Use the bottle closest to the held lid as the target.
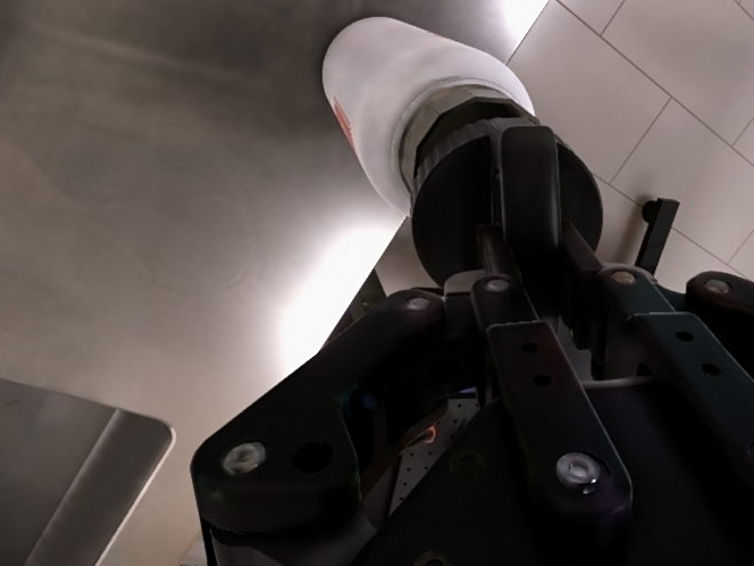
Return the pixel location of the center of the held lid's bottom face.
(498, 205)
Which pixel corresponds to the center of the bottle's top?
(483, 168)
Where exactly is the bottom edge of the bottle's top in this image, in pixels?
(481, 234)
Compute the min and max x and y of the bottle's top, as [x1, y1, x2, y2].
[413, 96, 548, 234]
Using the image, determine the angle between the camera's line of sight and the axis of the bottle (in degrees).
28
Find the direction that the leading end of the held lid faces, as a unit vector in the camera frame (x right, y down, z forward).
[-0.05, -0.32, 0.95]
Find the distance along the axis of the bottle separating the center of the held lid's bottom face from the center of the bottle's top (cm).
2.57
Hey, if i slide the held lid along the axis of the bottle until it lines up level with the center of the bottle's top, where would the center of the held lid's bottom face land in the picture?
(476, 182)
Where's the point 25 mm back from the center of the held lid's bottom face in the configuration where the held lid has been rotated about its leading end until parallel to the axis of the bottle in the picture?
(526, 232)
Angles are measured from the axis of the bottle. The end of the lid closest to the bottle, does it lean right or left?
It leans right.
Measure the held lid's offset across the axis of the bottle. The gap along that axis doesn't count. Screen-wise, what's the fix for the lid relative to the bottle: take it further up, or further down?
Take it further up on the screen.
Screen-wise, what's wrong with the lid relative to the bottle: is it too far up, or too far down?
It's too far down on the screen.
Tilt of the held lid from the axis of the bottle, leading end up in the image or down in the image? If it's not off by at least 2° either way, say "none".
Down
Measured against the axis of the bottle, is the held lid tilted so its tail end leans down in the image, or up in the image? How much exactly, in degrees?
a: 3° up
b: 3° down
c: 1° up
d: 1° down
a
